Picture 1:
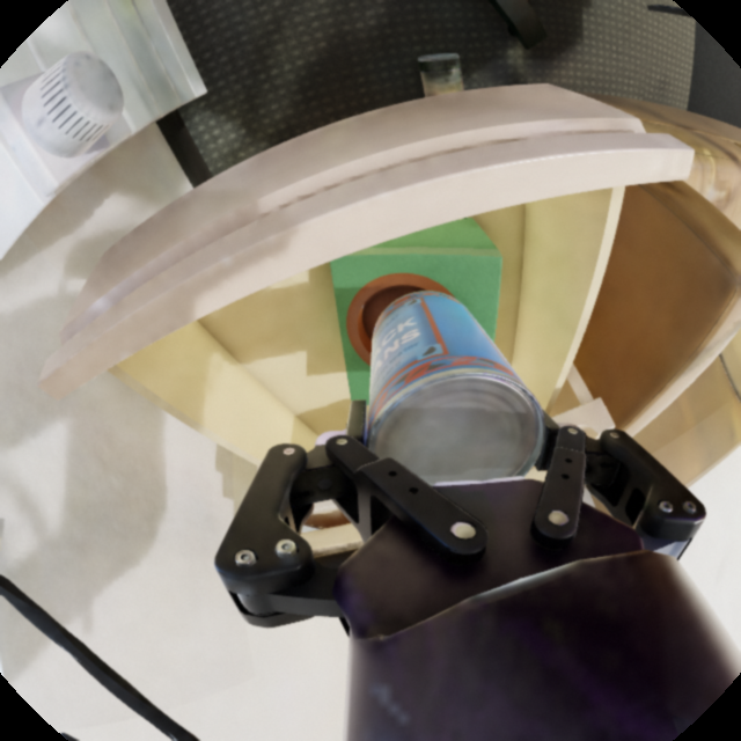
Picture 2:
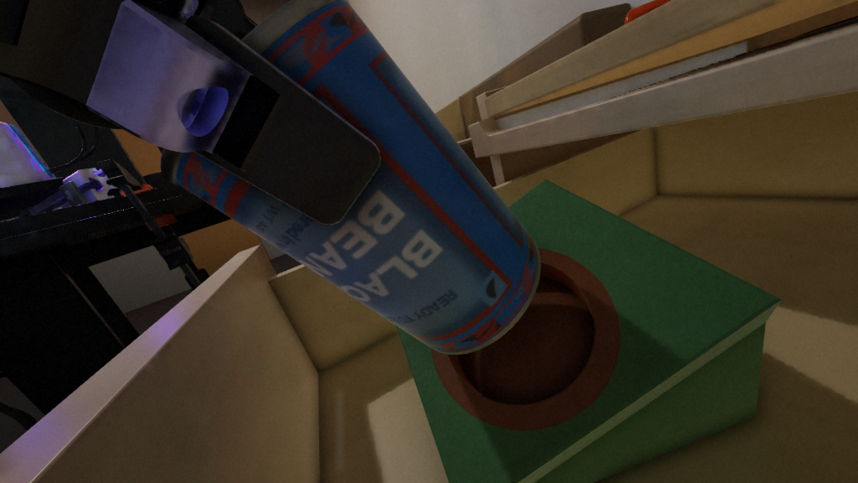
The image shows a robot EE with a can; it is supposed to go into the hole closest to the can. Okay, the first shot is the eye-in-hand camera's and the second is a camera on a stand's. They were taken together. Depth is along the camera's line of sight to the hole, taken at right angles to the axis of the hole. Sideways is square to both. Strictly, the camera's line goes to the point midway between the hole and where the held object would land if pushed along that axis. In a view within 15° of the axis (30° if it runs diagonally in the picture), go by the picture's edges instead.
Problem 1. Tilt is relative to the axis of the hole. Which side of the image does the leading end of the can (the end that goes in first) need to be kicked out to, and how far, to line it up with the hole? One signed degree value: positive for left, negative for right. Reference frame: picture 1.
-9.4°
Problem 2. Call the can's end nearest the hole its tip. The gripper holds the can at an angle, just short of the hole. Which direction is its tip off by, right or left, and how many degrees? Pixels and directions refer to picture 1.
Left, 9.4 degrees
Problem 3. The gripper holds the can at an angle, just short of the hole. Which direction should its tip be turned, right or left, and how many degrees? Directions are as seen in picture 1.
Right, 9.4 degrees
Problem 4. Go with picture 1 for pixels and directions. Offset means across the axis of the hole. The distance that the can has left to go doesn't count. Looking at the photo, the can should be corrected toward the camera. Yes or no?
No
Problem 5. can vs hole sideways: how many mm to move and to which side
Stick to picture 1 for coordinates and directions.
16 mm, left
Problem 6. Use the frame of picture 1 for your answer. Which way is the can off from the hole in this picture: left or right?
right
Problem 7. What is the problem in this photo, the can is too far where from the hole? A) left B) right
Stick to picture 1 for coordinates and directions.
B
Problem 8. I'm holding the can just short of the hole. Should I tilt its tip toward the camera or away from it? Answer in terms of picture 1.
Toward the camera.
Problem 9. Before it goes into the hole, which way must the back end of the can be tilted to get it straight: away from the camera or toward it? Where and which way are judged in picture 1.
The back end must be tilted 9.3° away from the camera.
